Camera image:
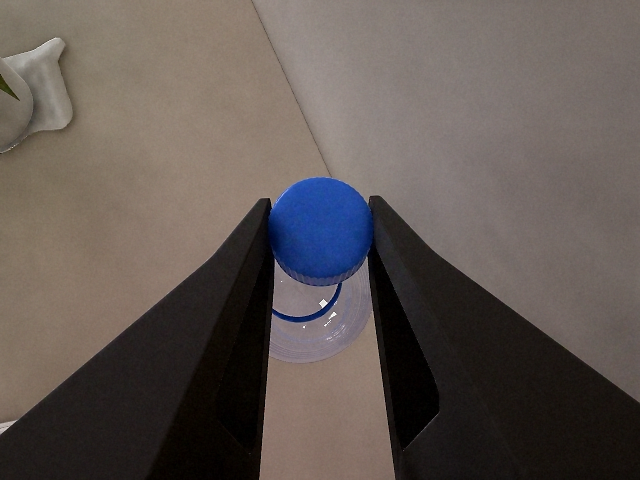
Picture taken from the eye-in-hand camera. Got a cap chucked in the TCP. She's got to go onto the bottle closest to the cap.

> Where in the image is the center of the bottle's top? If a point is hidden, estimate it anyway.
[297, 274]

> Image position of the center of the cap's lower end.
[320, 237]

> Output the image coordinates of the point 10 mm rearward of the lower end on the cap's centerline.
[320, 227]

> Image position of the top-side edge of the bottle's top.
[298, 234]

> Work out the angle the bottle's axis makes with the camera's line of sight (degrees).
7

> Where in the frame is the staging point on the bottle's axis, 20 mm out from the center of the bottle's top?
[294, 265]

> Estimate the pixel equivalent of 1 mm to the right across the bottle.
3.2

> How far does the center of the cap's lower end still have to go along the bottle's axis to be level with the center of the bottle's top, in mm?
Hard to tell when looking along the axis: about 0 to 10 mm. A side view would help.

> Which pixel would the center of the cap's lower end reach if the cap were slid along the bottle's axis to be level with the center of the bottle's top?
[320, 241]

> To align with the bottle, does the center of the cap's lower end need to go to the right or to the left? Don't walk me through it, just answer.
left

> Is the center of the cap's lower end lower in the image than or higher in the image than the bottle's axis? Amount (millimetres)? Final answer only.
10.4 mm higher

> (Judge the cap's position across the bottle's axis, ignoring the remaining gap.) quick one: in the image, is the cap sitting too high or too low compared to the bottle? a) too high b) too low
a

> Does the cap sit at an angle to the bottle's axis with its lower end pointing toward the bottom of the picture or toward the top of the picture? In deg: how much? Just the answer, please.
3° down
